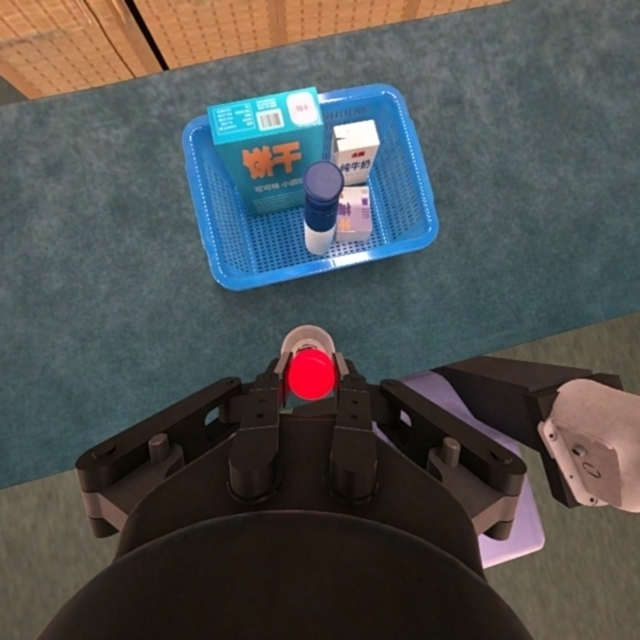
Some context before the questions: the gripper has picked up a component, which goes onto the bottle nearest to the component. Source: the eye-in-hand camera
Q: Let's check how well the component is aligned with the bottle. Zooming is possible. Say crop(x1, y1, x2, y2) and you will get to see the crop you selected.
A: crop(260, 310, 360, 410)
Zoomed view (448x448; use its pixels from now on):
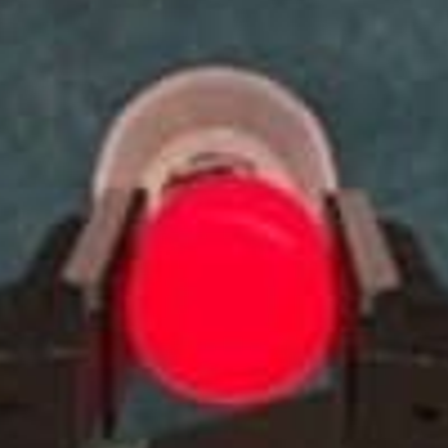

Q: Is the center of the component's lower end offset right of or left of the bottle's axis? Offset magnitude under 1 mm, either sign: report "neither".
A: Right

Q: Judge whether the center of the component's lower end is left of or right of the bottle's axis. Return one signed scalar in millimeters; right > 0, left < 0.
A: 2.9

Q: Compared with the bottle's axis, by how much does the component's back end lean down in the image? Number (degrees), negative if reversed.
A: 18

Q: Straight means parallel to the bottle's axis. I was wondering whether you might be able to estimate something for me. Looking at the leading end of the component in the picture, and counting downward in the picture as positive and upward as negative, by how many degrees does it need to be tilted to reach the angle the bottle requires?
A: +18°

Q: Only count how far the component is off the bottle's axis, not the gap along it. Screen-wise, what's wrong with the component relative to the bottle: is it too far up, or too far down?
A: It's too far down on the screen.

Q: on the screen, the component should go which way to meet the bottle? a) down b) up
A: b

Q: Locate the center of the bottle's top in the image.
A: [215, 220]

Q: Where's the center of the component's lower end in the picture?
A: [232, 258]

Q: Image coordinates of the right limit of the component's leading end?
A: [325, 258]

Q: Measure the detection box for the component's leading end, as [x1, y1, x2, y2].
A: [138, 171, 325, 341]

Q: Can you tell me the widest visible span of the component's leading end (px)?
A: 187 px

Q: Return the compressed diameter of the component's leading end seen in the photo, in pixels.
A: 170 px

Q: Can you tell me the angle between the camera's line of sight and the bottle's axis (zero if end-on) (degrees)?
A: 7°

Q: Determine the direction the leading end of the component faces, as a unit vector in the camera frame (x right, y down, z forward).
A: [-0.03, -0.25, 0.97]

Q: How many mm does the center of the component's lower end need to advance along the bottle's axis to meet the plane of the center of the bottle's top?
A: Can't tell exactly from nearly end-on: about 18 to 37 mm. A look from the side would help.

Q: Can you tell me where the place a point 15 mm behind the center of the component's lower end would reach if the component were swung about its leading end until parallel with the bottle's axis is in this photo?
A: [233, 275]
